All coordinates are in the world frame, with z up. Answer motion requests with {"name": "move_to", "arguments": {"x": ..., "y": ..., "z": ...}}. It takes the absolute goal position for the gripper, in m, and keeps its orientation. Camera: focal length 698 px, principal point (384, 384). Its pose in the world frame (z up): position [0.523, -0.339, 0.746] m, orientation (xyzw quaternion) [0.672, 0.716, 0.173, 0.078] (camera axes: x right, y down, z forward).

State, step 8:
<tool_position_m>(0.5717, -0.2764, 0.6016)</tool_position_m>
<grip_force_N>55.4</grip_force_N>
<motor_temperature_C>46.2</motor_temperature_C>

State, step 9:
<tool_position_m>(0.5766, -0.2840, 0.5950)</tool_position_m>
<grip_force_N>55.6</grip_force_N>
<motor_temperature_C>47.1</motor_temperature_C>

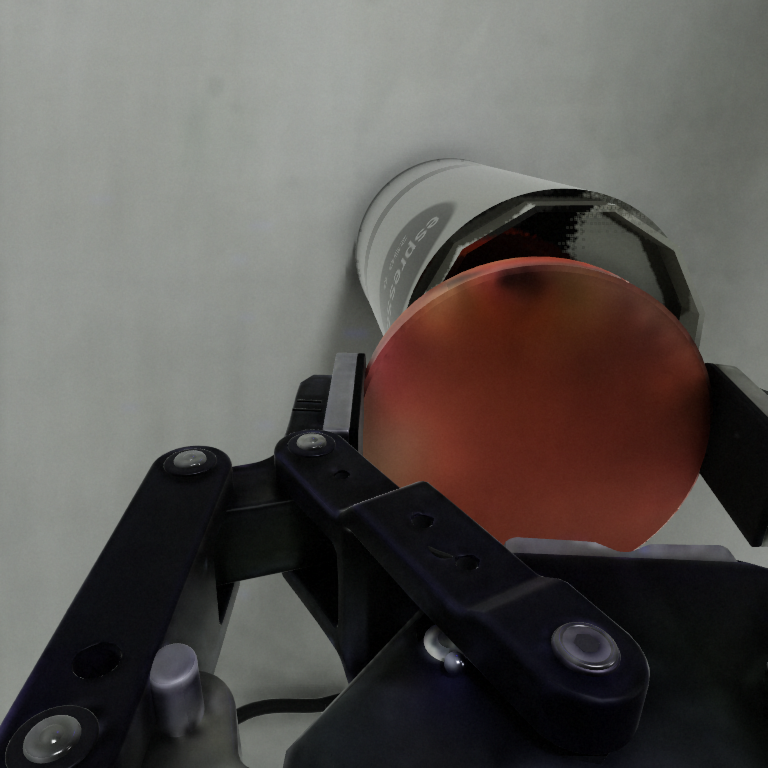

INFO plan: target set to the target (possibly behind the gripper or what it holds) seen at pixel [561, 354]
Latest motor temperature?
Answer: 47.1 C
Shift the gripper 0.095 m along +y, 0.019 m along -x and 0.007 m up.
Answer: {"name": "move_to", "arguments": {"x": 0.5576, "y": -0.1890, "z": 0.6020}}
